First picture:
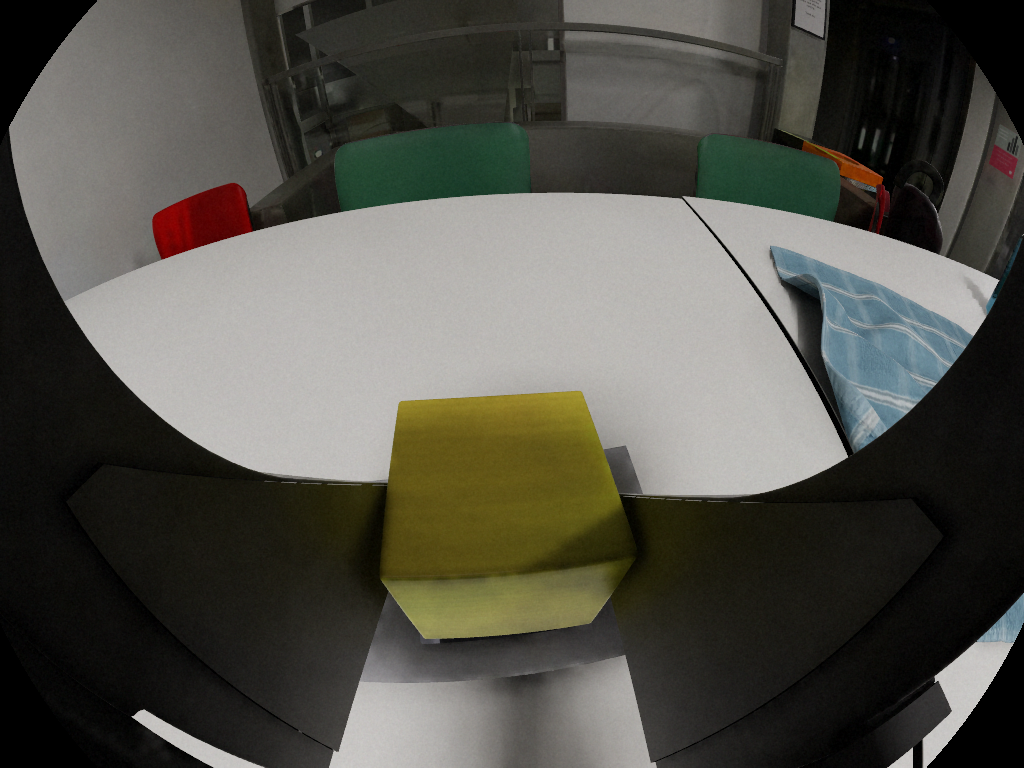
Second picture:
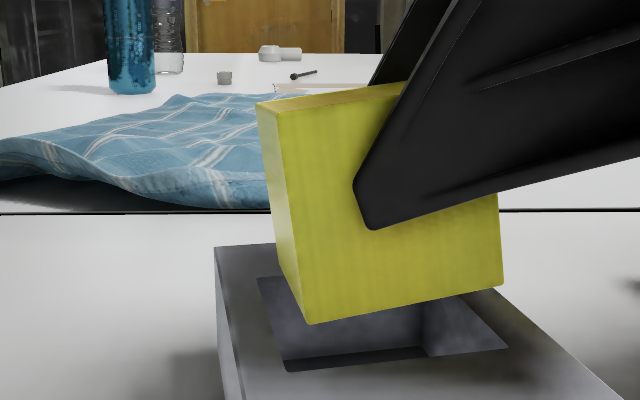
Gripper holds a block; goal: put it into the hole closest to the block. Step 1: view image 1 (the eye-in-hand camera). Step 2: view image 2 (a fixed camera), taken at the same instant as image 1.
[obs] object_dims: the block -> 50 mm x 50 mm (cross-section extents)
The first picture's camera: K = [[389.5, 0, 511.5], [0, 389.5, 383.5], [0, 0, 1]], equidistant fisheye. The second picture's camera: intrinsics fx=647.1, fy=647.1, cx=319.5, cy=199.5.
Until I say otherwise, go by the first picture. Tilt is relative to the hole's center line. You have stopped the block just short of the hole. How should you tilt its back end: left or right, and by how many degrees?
Left, 6°
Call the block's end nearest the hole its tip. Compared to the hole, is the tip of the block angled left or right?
Left.
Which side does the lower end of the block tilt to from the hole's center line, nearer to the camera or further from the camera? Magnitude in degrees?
6 deg nearer
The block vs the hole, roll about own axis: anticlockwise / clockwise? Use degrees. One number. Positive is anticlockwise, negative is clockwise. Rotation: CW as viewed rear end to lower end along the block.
-1
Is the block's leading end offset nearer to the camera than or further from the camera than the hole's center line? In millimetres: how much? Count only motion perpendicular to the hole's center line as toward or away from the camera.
4.0 mm nearer
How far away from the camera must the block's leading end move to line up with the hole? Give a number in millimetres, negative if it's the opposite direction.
4.0
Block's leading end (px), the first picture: (500, 561)
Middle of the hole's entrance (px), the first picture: (494, 560)
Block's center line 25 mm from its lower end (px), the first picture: (500, 524)
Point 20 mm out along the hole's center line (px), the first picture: (488, 541)
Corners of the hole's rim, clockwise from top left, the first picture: (415, 499), (558, 480), (590, 623), (420, 644)
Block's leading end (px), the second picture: (379, 274)
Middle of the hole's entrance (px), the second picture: (368, 308)
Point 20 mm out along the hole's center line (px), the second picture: (370, 240)
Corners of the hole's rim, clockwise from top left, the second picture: (255, 277), (425, 264), (510, 347), (286, 372)
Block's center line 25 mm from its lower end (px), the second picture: (369, 186)
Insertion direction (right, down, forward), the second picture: [-0.01, 0.96, 0.28]
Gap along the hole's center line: 8.9 mm
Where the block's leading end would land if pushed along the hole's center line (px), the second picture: (378, 304)
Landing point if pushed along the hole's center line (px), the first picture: (502, 569)
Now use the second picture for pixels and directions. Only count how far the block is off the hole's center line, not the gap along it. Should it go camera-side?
Yes.
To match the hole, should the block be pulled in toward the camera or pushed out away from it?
Pulled in
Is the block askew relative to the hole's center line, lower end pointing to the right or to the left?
Right
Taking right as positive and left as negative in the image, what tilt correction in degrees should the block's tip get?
-8°
